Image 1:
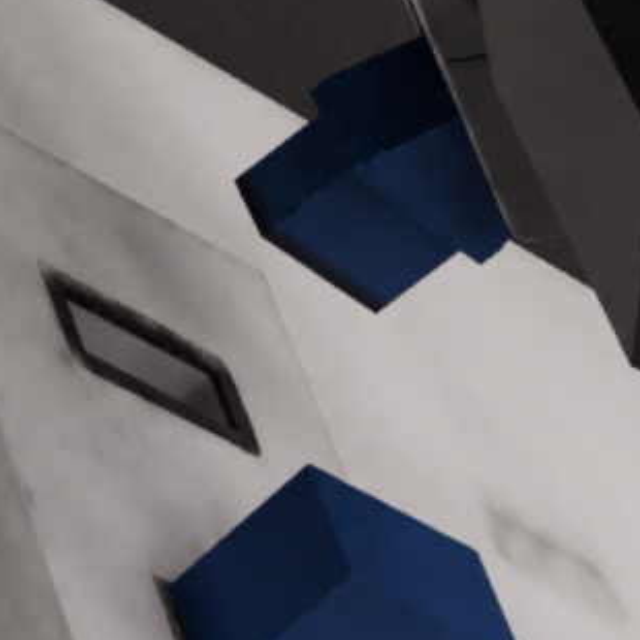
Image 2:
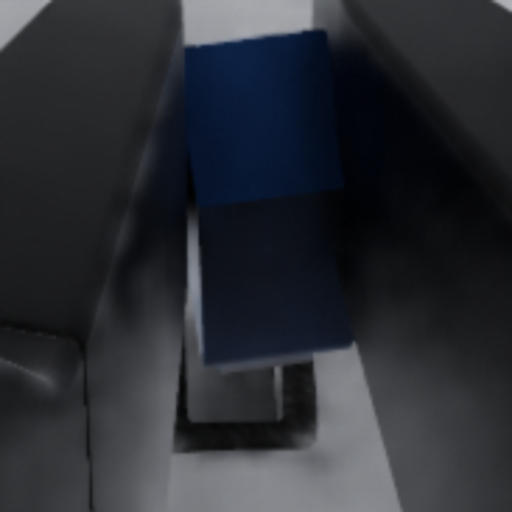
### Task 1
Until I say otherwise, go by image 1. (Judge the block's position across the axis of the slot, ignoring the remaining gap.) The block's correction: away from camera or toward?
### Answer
Toward the camera.

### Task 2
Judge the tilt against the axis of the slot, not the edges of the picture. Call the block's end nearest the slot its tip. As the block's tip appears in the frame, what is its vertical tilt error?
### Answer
Tip tilted up

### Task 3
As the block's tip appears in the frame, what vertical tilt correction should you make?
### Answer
Tip tilted down

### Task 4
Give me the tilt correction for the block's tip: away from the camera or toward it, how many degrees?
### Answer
Away from the camera, 5°

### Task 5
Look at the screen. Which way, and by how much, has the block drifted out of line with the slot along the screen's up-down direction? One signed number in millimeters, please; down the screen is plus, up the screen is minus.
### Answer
+2 mm

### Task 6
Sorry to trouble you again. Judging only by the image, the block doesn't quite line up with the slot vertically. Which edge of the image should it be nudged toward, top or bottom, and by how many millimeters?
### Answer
Top, 2 mm
